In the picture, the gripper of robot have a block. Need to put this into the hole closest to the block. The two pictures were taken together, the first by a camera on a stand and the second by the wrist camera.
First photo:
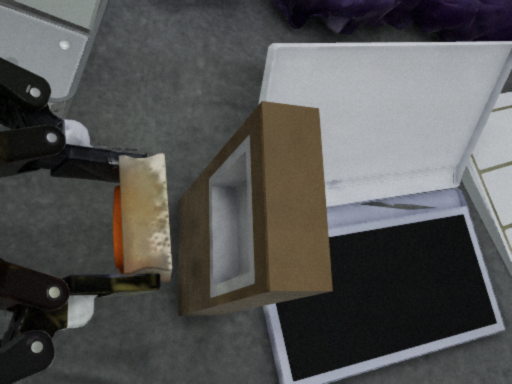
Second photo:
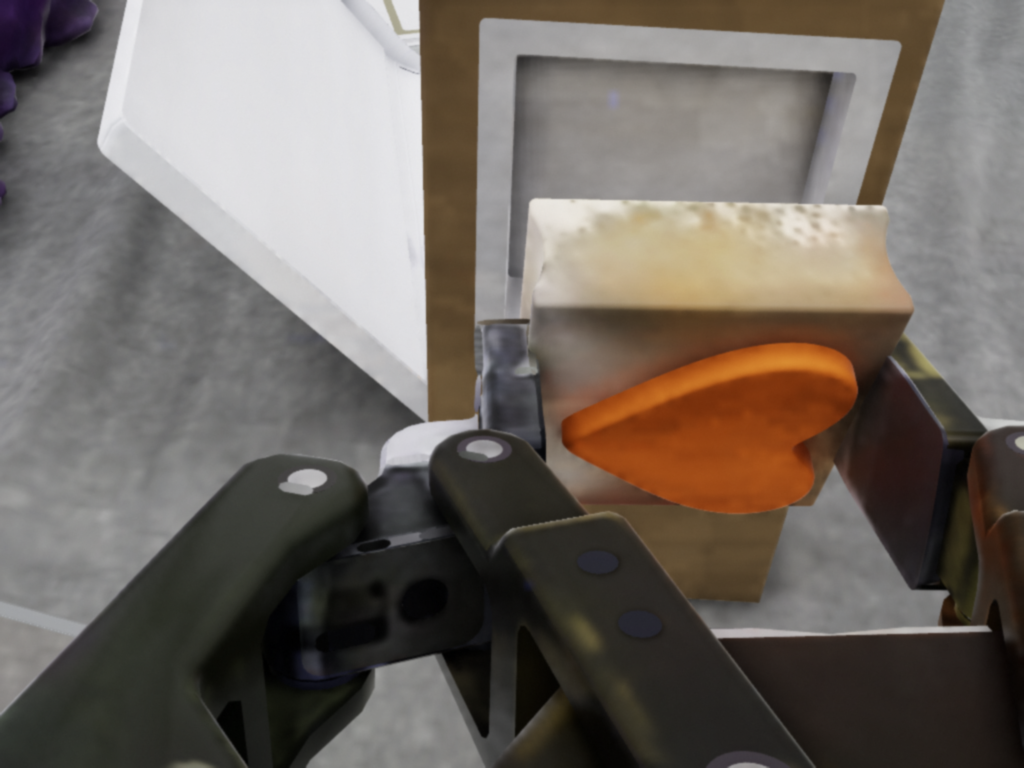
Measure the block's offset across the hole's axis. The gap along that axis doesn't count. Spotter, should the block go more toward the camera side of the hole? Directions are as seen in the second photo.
No
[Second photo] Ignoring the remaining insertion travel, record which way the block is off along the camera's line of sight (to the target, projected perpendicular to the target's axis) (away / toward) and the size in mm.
Toward, 0.7 mm
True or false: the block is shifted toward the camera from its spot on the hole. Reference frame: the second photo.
True
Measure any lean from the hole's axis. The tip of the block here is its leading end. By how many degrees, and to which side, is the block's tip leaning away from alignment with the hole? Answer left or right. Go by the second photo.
2 degrees, left
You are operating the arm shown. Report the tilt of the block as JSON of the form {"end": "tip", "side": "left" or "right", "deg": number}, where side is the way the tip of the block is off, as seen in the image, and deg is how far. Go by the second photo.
{"end": "tip", "side": "left", "deg": 2}
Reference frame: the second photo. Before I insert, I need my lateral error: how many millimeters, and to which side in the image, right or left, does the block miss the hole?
1.1 mm, right
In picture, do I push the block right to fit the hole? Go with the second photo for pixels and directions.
No
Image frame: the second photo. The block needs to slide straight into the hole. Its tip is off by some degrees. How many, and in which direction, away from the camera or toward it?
11 degrees, toward the camera.
